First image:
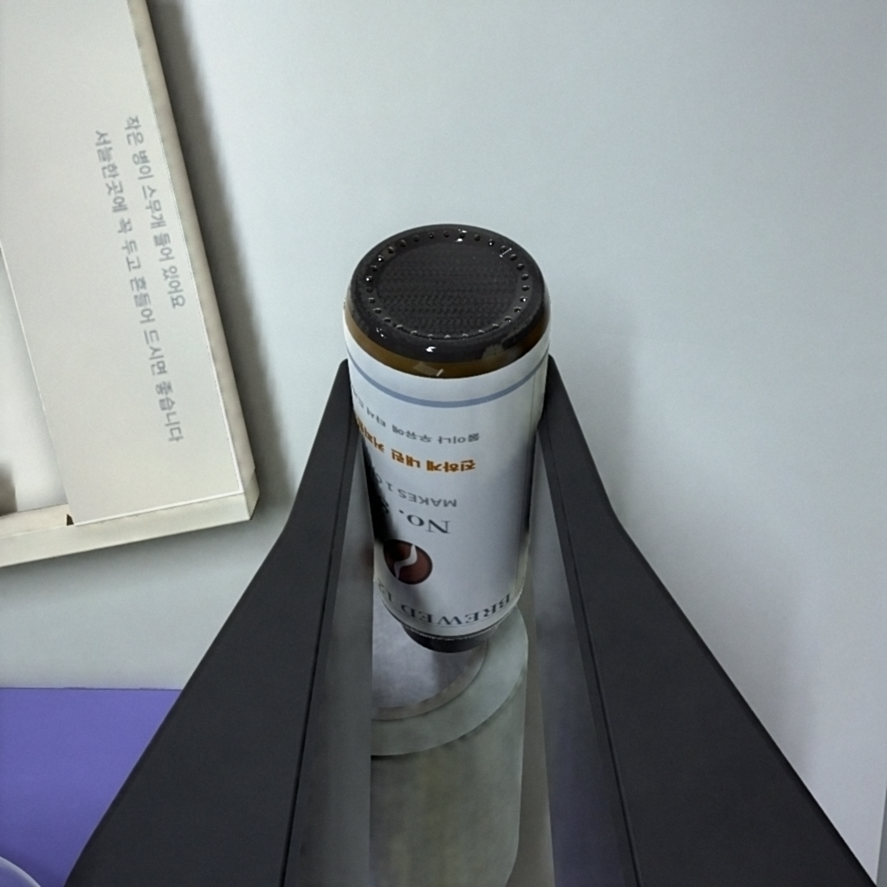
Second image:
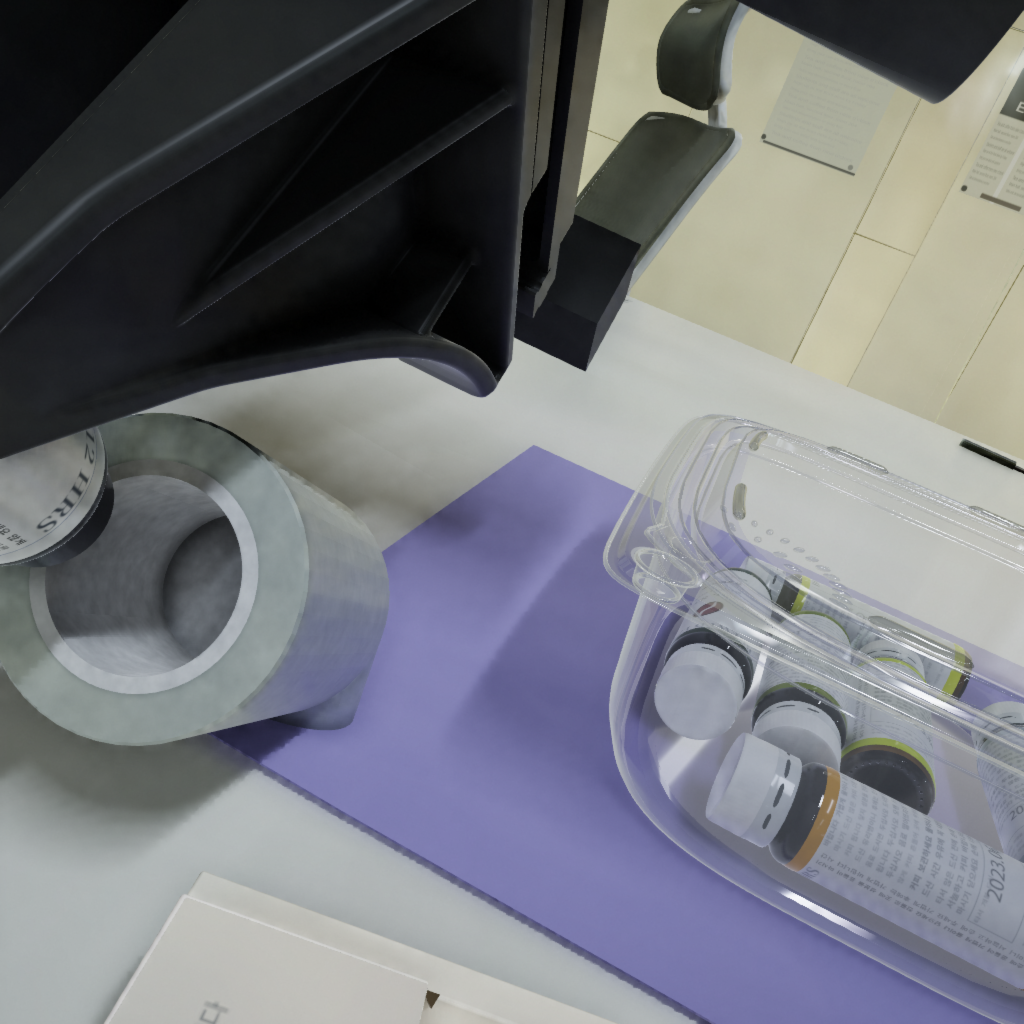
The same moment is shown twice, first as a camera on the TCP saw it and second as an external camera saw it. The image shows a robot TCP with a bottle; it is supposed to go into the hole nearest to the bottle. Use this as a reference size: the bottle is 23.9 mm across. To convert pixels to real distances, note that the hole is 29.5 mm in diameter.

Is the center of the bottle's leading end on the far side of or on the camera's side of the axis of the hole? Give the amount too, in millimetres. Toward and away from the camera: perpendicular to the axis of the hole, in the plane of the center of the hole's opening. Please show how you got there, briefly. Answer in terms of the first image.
The first image: leading end at [450, 605], hole at [389, 639]
The second image: leading end at [46, 504], hole at [143, 574]
Let g be the gap along the axis, d the offset away from the first image's camera, and s the offset to the right in the first image
s ≈ 10.6 mm
In the first image it looks 4.6 mm out along the axis: 0.66 g + 0.75 d - 0.03 s = 4.6
In the second image it looks -7.0 mm across the axis (down is positive): 0.97 d - 0.26 s = -7.0
Solving: g = 12.4 mm, d = -4.4 mm
Answer: Camera's side, 4.4 mm
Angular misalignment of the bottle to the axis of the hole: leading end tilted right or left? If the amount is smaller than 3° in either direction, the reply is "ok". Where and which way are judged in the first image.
ok
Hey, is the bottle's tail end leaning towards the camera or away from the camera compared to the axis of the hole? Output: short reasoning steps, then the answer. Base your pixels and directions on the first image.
If it were straight, the bottle would be seen about 43° from end-on
It's seen about 30° from end-on
Its tail end leans 43 - 30 = 13° towards the camera, so its leading end points away from the camera
Answer: Towards
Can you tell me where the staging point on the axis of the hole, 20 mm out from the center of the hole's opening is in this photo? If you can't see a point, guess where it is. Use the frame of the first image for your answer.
[383, 557]
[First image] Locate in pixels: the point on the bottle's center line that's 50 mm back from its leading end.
[448, 403]
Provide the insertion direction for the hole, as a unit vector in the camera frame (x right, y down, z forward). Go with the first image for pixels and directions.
[0.02, 0.80, 0.61]
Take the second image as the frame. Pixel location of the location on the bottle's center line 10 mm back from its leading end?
[10, 475]
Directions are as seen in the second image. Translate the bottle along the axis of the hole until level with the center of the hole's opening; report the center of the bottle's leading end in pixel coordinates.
[95, 517]
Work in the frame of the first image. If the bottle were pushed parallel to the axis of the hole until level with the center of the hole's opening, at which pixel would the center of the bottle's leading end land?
[451, 655]
